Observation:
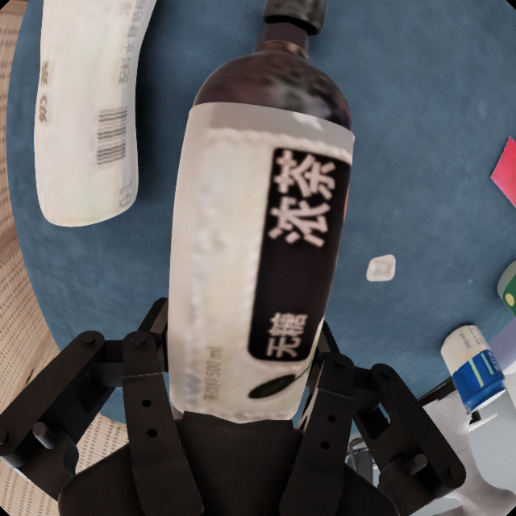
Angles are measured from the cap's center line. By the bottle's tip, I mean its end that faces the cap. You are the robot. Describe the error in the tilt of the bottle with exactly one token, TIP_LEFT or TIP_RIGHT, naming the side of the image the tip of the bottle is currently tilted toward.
TIP_LEFT
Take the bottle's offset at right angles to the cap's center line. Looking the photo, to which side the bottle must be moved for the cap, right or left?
Right
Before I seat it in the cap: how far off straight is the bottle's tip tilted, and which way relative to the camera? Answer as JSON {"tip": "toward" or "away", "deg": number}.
{"tip": "away", "deg": 24}
